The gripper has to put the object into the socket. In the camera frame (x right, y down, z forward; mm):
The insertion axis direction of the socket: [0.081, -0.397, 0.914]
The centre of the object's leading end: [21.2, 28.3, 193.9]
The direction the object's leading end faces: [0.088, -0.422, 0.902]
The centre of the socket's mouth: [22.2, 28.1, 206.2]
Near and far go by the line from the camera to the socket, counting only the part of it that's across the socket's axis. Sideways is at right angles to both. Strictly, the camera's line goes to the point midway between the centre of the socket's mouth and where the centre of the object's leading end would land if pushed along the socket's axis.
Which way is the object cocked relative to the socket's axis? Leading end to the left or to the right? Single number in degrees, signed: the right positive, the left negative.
0.5

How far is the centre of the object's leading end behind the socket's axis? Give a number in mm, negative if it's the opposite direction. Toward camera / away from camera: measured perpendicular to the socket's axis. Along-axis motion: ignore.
-4.7

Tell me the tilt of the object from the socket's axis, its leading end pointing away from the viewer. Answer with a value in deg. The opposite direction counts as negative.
-1.5
